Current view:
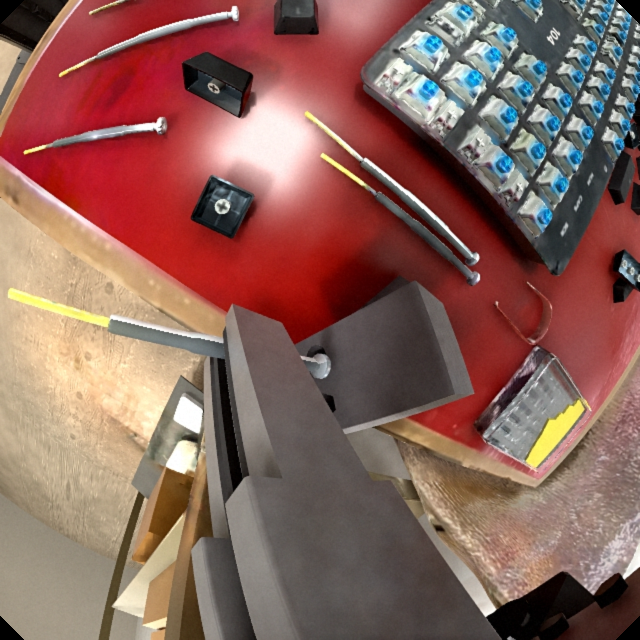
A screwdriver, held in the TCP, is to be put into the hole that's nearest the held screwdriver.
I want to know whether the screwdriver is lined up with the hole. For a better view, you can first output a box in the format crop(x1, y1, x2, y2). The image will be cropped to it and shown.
crop(270, 320, 370, 420)
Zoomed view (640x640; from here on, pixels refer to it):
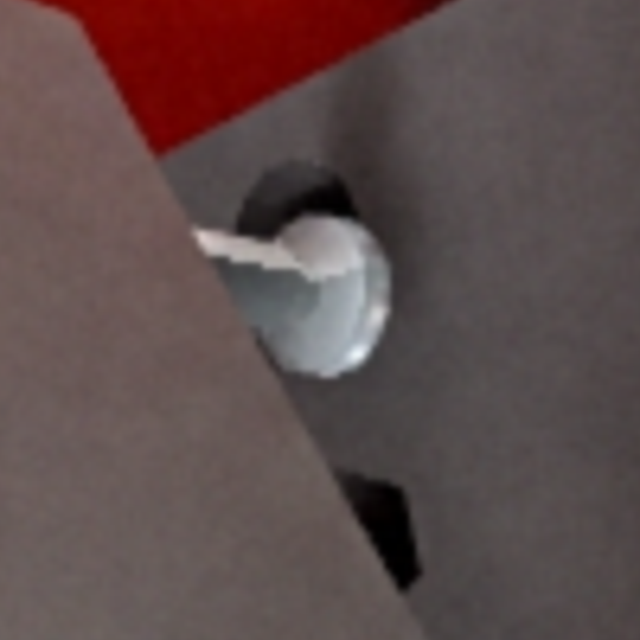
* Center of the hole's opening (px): (293, 240)
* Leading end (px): (339, 298)
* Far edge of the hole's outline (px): (232, 231)
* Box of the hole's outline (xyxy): [232, 158, 357, 324]
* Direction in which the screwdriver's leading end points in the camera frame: [0.71, 0.23, 0.66]
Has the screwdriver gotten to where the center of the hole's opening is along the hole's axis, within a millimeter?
Yes
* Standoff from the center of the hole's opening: 0.03 cm
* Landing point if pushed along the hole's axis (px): (343, 299)
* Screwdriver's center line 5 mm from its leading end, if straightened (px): (265, 287)
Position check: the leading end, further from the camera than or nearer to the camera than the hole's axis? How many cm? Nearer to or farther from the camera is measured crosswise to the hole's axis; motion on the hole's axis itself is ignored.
0.36 cm nearer
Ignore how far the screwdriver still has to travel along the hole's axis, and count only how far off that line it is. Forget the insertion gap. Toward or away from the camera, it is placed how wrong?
Too much toward the camera
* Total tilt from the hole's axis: 5°
